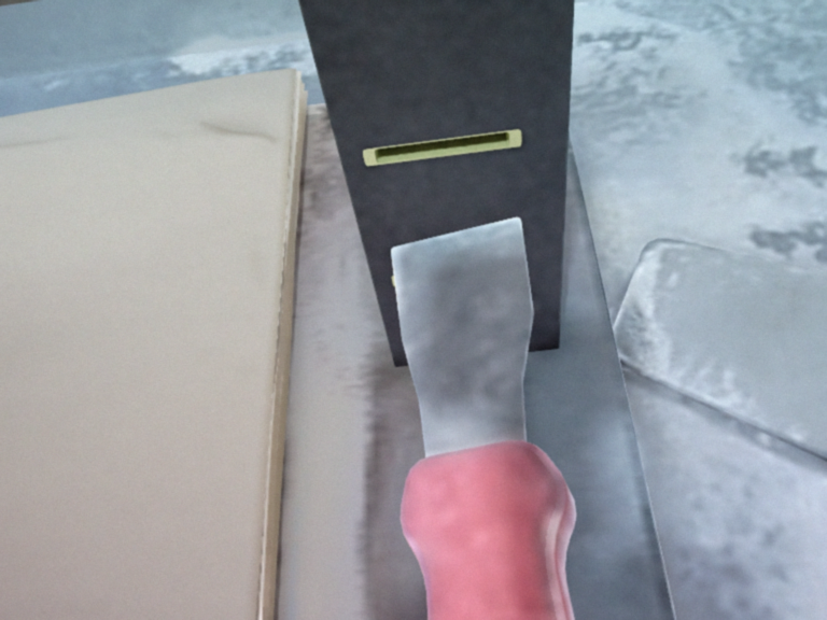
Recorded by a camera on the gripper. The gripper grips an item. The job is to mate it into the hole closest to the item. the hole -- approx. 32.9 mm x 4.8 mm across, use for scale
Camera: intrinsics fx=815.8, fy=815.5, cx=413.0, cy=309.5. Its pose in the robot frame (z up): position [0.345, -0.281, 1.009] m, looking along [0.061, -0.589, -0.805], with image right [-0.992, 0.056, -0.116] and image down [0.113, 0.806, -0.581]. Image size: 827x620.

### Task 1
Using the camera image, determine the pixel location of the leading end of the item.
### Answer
(454, 232)
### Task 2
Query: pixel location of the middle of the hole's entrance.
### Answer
(442, 148)
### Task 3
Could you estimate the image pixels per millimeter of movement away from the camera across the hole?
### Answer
3.1
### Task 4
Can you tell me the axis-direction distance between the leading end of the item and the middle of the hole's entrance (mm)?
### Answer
30.2
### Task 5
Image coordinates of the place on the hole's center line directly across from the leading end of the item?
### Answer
(452, 241)
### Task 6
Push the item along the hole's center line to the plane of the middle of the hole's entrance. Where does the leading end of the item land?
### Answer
(443, 138)
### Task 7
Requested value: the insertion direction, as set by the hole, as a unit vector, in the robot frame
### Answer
[0.00, -1.00, 0.00]
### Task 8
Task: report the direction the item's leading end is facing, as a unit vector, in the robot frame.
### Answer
[0.00, -1.00, -0.04]
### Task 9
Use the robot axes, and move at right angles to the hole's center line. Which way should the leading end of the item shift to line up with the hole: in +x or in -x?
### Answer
+x
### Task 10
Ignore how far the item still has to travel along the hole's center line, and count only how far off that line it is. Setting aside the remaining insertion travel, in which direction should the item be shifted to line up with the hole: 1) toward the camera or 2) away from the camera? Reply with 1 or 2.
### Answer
2
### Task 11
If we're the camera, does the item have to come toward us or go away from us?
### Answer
away from us
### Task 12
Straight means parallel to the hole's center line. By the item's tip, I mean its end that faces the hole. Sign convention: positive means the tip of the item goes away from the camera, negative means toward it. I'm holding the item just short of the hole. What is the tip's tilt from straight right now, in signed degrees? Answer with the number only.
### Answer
2
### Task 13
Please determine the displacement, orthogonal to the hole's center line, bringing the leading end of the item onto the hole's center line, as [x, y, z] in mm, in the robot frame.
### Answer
[0.6, 0.0, -2.9]
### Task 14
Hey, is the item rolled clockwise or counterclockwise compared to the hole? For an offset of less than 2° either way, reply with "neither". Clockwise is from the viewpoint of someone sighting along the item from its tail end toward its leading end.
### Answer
Counterclockwise
